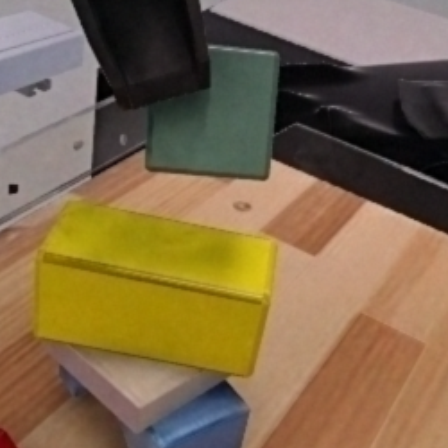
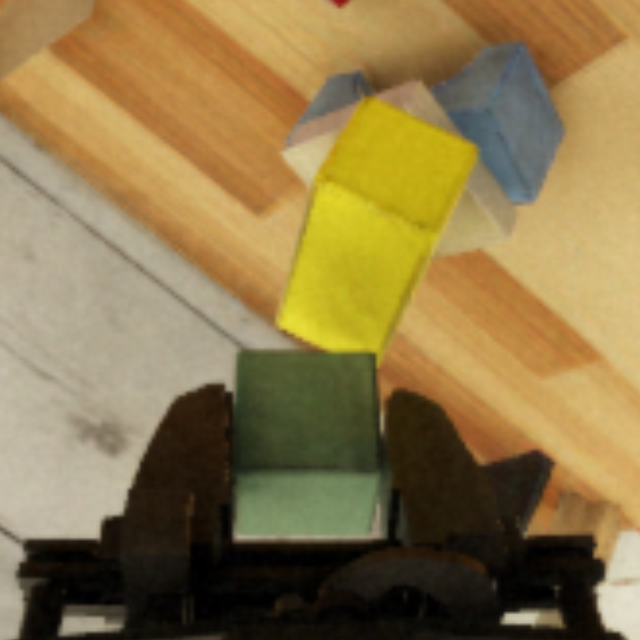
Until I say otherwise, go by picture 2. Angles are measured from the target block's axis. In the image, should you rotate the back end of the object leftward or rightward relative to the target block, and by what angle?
Leftward, 23.8°
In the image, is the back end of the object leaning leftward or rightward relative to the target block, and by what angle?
Rightward, 23.8°
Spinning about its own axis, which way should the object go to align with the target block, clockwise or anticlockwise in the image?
It should go clockwise.
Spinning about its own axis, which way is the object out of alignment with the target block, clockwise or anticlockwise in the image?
It's out anticlockwise.
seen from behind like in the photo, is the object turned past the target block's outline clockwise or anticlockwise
anticlockwise
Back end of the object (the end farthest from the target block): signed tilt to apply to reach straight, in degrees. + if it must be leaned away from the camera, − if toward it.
9.4°
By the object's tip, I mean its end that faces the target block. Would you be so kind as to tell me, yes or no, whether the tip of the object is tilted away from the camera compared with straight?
Yes
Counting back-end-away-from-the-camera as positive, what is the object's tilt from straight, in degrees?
-9.4 degrees
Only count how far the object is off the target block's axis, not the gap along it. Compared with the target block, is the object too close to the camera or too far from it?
Too far
